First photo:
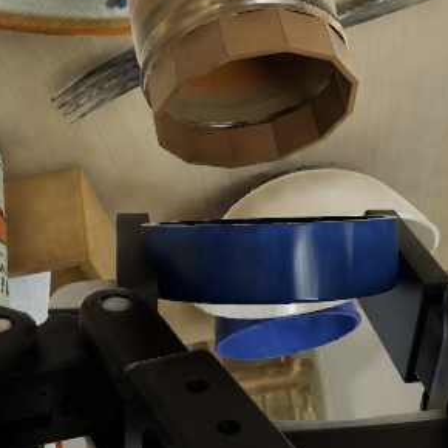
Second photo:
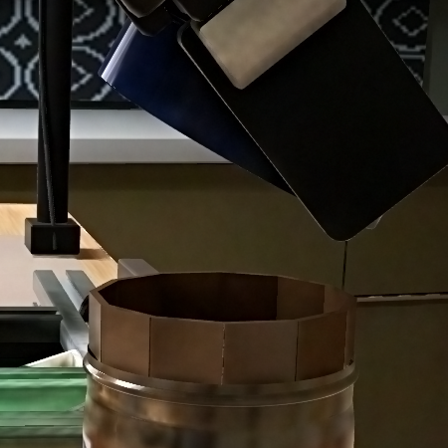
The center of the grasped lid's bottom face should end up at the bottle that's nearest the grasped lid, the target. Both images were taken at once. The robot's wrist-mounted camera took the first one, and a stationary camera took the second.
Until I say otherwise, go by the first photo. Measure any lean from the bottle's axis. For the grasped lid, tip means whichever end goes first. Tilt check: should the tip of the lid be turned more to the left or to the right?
left

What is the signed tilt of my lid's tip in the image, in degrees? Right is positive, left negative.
11.2°

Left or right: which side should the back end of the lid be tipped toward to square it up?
Right

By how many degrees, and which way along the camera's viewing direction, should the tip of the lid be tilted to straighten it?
24.8° away from the camera

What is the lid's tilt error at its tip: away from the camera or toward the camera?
The tip is off by 24.8° toward the camera.

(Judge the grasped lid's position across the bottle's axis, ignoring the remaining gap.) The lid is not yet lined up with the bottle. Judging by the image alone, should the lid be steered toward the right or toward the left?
Toward the right
